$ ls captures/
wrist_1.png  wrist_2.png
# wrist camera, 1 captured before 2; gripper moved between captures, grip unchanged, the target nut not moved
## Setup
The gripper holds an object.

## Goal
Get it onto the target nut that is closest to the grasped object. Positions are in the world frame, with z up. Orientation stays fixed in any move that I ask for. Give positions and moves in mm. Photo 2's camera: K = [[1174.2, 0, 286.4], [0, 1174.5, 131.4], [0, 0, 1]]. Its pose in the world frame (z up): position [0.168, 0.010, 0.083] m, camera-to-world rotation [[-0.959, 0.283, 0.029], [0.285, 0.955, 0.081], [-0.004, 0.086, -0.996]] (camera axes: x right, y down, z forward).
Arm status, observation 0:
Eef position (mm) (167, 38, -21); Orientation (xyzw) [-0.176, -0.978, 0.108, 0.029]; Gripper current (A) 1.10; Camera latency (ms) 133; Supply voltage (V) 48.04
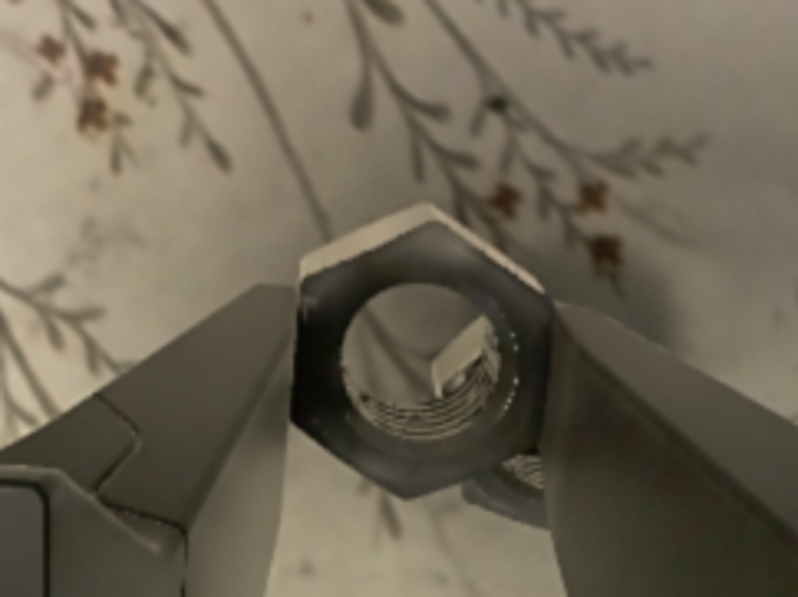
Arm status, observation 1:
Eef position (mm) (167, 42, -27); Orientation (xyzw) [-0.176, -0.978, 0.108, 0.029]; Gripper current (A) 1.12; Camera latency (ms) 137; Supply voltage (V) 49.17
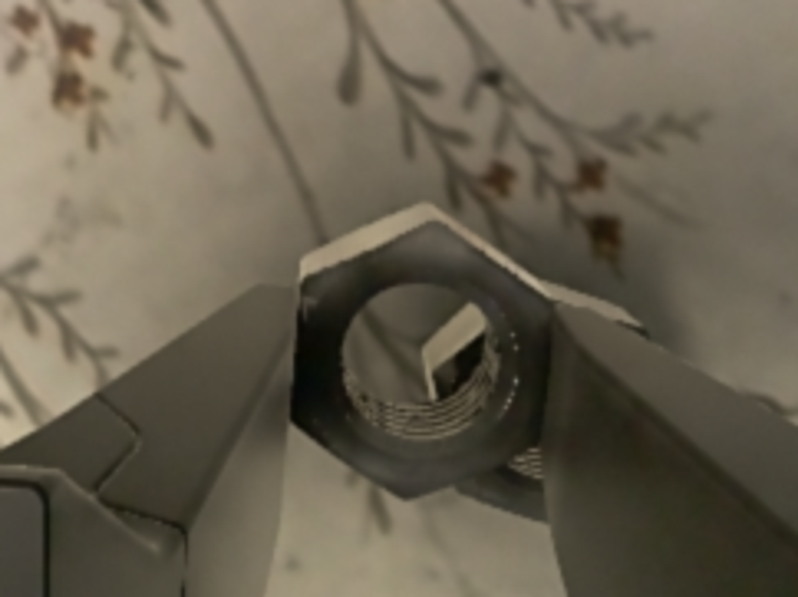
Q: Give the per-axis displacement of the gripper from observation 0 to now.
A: (0, 4, -6)

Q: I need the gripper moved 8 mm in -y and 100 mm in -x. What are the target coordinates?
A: (67, 34, -27)

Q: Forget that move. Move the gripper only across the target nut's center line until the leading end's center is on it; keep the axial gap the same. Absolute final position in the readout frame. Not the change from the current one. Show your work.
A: Now at (167, 42, -27)
Move by (-12, 14, 0)
x: 167 - 12 = 155
y: 42 + 14 = 56
z: -27 + 0 = -27
Final answer: (155, 56, -27)
